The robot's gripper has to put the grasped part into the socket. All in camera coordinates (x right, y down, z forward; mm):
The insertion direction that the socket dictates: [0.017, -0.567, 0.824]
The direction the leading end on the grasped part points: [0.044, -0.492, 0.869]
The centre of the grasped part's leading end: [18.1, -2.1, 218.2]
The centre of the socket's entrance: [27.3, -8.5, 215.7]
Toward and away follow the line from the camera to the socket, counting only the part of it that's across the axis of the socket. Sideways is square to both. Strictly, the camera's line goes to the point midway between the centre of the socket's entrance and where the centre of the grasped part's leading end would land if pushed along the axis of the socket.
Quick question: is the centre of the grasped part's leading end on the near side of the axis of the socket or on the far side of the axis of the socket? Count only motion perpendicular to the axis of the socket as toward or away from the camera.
Far side
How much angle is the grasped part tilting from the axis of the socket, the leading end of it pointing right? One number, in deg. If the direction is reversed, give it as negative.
1
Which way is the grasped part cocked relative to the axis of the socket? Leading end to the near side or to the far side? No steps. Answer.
Far side
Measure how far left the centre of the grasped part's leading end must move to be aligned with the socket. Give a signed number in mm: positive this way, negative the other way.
-10
